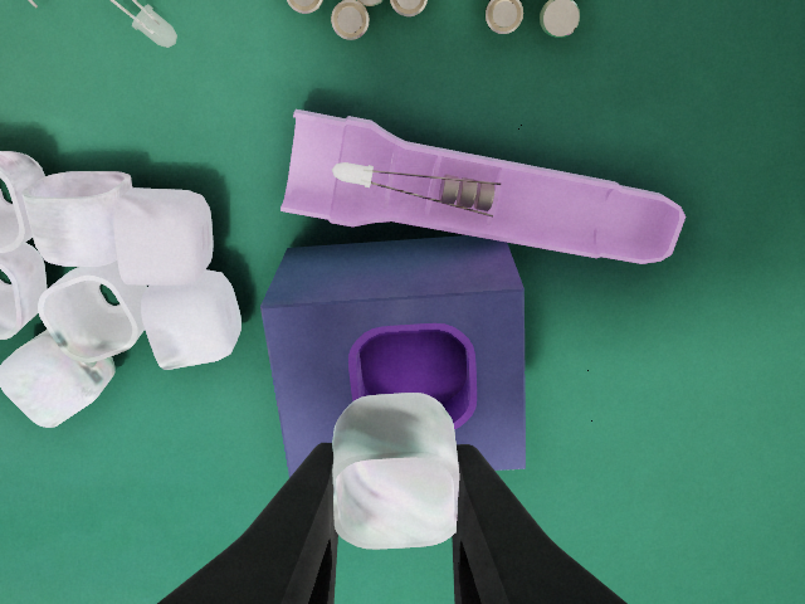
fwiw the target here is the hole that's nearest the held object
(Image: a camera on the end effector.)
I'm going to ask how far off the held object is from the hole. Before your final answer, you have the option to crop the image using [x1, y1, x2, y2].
[180, 200, 550, 570]
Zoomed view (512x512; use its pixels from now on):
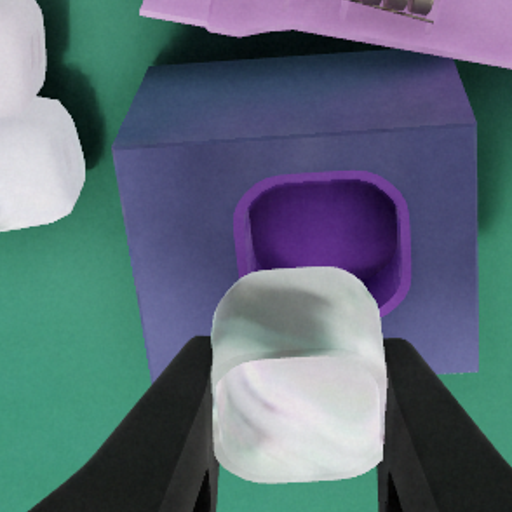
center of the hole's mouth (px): (323, 251)
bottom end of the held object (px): (299, 317)
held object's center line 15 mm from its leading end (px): (298, 408)
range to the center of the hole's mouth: 14.9 cm
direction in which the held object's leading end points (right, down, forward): [0.00, -0.51, 0.86]
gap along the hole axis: 26 mm
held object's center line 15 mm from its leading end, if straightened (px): (296, 396)
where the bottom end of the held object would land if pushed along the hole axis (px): (302, 217)
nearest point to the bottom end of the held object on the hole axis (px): (323, 355)
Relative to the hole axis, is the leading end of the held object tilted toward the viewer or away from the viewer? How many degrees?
toward, 7°
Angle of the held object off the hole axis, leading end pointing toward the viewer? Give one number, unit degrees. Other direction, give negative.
7
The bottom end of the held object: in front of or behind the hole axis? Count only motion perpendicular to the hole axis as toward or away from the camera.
in front
